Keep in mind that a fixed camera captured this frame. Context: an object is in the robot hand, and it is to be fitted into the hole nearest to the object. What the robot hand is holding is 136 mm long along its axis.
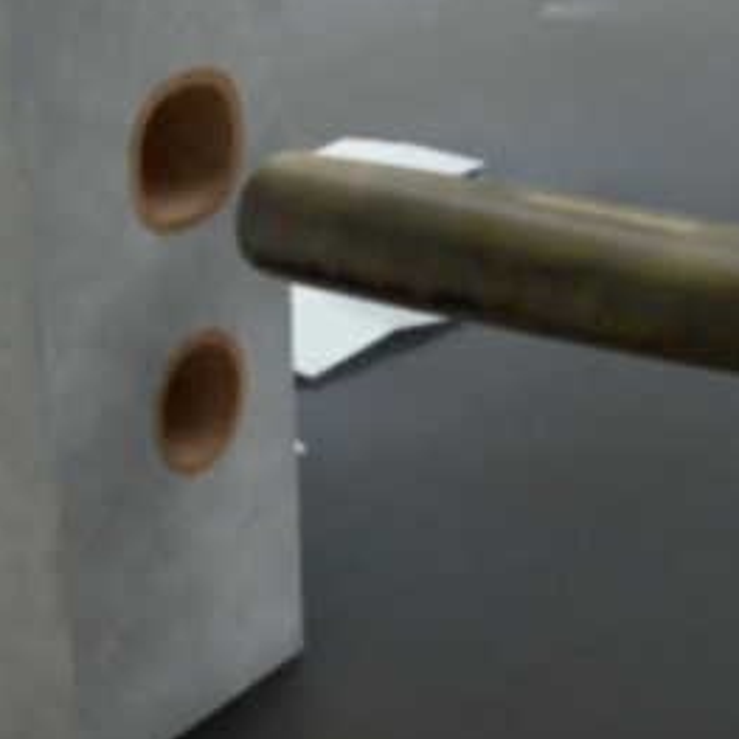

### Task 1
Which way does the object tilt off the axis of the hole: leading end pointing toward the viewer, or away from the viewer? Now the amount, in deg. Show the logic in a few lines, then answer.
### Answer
Leading end at (261, 209)
30 mm back along its center line: (555, 266)
If it were straight, that would be at (553, 260)
The difference has a component of 2.6 px away from the viewer
At about 5.71 px/mm, that's 2.6 / 5.71 = 0.5 mm
Its rear end leans asin(0.5 / 30) = 1° that way, so its leading end points toward the viewer
Answer: 1° toward
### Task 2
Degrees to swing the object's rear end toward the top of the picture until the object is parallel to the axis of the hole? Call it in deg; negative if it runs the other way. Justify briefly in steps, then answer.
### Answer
Leading end at (261, 209)
30 mm back along its center line: (555, 266)
If it were straight, that would be at (553, 260)
The difference has a component of 5.2 px toward the bottom of the picture
At about 12.27 px/mm, that's 5.2 / 12.27 = 0.4 mm
Its rear end leans asin(0.4 / 30) = 1° that way, so its leading end points toward the top of the picture
Answer: 1
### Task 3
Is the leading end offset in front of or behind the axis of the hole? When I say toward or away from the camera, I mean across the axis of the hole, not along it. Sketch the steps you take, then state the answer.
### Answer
Leading end at (261, 209), hole at (187, 151)
Gap along the axis ≈ 6.5 mm
Pushed straight in, it lands at (204, 200)
Its miss has a component of 25.2 px away from the viewer
Scale that way ≈ 6.47 px/mm
Offset = 25.2 / 6.47 = 3.9 mm
Answer: Behind
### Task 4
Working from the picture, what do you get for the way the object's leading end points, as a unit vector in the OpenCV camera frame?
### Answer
[-0.74, -0.27, 0.62]
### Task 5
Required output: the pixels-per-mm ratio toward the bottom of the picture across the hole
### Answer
11.2
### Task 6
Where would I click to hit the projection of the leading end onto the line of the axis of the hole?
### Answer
(244, 160)
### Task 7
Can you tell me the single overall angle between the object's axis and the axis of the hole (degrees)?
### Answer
1
